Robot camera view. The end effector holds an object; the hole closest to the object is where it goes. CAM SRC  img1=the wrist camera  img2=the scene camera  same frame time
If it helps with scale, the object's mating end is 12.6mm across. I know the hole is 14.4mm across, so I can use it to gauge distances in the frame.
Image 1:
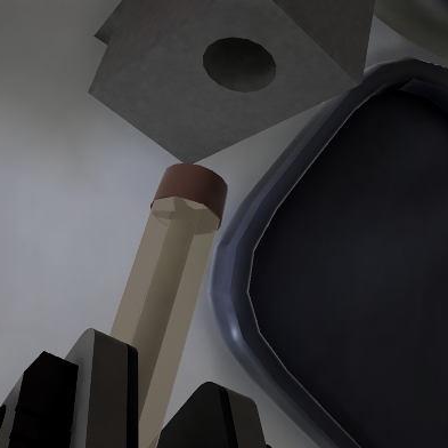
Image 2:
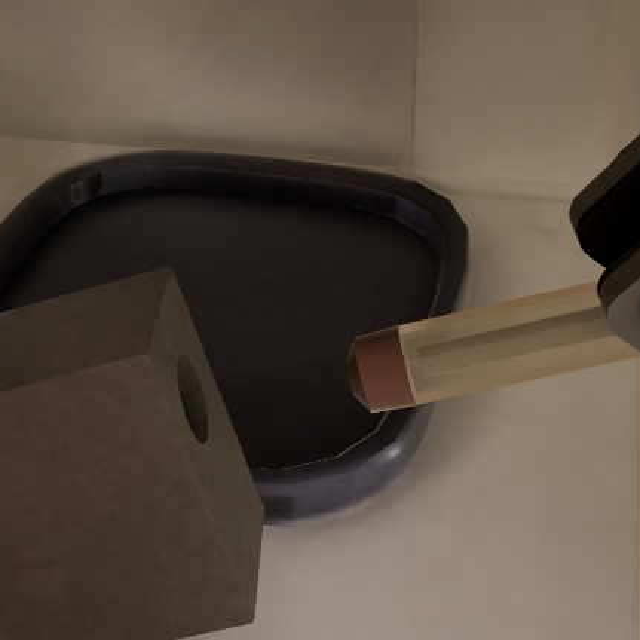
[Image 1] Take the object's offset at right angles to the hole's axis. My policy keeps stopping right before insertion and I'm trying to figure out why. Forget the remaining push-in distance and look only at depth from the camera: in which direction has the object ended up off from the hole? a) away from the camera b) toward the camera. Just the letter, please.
a

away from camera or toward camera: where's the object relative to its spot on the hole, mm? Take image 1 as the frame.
away from camera, 3 mm

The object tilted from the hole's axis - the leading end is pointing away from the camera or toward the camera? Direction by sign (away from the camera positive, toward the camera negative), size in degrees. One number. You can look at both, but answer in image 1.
-2.0

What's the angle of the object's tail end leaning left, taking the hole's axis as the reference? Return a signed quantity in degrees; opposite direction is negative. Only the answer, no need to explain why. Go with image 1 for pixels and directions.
+0.6
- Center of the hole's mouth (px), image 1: (239, 66)
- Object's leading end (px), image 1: (198, 174)
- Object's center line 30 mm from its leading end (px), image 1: (151, 327)
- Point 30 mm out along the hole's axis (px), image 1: (203, 191)
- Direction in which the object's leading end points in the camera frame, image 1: [0.26, -0.85, 0.46]
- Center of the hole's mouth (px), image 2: (193, 399)
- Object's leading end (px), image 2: (351, 377)
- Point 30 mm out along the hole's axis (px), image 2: (376, 352)
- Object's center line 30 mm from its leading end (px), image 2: (543, 334)
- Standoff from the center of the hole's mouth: 25 mm
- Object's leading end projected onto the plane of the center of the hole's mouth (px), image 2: (199, 415)
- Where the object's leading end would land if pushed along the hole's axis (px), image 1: (227, 72)
